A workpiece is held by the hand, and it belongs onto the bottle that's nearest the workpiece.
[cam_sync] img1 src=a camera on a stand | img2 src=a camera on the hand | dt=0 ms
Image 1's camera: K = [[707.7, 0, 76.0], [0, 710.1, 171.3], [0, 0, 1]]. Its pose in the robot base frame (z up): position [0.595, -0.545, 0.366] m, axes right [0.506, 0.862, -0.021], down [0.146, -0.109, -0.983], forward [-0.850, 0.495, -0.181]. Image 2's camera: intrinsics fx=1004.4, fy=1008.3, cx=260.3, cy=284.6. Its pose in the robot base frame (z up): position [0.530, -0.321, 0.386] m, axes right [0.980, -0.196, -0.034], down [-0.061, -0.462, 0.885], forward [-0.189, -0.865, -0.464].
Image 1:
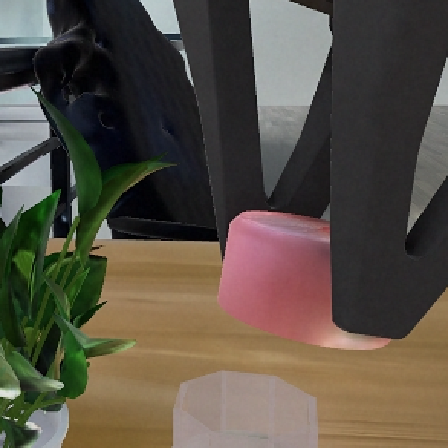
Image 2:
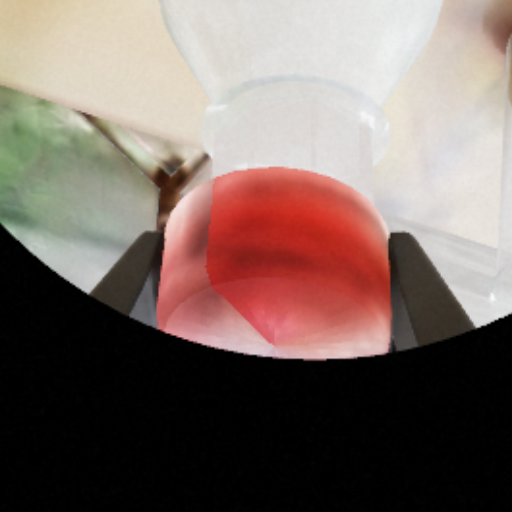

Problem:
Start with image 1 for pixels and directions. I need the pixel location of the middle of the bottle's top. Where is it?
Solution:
(244, 403)

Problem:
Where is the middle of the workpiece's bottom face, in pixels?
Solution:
(301, 316)

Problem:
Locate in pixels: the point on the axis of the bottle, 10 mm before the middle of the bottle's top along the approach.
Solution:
(245, 352)

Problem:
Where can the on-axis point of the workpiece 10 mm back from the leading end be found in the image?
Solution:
(311, 265)

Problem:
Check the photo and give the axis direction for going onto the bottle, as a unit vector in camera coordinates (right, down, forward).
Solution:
[0.02, 0.98, 0.18]

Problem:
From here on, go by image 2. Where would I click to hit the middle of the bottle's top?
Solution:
(292, 212)

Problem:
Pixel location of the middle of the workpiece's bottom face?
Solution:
(277, 247)

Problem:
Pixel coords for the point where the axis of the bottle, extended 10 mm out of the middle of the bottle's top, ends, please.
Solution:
(291, 267)

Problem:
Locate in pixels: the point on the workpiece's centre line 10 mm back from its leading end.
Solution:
(276, 303)

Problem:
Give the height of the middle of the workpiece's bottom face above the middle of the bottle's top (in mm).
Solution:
14.2 mm

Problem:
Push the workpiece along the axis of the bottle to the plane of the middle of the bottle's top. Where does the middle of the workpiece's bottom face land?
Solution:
(279, 164)

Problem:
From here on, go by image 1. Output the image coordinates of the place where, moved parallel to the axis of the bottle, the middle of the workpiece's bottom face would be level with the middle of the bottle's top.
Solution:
(298, 385)

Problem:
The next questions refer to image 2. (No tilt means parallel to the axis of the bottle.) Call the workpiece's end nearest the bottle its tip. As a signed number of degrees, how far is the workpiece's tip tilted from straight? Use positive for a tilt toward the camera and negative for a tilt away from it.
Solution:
-10°

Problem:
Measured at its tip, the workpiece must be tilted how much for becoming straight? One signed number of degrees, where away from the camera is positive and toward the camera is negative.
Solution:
-10°

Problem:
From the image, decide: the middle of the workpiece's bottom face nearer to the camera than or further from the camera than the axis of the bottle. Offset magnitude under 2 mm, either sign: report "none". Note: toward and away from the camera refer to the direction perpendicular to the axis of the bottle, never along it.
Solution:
Nearer

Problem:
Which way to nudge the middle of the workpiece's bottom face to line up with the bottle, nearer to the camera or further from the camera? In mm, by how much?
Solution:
Further, 13.5 mm

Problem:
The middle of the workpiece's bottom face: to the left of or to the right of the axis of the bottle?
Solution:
Left

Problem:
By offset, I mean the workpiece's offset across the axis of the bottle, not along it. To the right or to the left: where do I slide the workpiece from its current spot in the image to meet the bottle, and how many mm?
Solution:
To the right, 2.2 mm

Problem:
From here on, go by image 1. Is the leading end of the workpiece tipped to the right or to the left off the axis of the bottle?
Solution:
Left

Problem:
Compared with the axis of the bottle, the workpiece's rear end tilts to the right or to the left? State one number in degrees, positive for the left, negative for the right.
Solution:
-8
